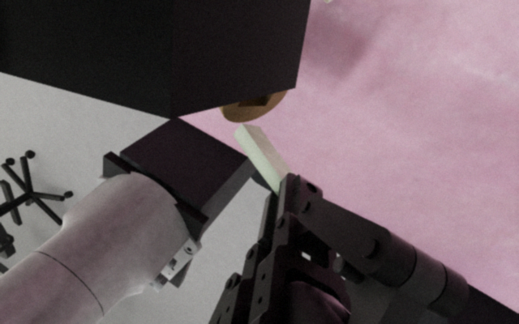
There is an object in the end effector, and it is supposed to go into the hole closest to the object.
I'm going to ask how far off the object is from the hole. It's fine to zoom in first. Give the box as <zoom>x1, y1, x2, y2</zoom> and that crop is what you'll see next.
<zoom>140, 30, 310, 200</zoom>
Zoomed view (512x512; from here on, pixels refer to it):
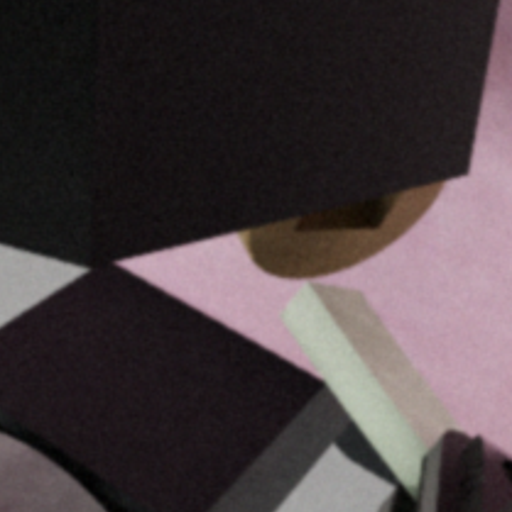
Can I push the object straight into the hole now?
No. Swing the object's back end 7° to the left, pivoting on its leading end. Turn it 18° anticlockwise, as seen from its back end. Move the object 16.7 mm to the right. Then slide it straight in.
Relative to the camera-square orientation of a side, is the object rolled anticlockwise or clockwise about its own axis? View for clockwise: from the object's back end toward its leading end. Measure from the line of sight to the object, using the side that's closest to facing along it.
Anticlockwise
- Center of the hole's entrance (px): (353, 204)
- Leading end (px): (320, 302)
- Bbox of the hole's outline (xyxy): [292, 177, 412, 231]
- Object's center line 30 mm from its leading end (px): (403, 408)
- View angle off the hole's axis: 58°
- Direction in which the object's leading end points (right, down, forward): [-0.56, -0.74, 0.38]
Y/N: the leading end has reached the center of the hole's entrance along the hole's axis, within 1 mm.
No
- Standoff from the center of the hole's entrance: 15.7 mm
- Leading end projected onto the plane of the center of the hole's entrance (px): (287, 246)
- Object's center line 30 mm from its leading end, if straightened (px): (388, 418)
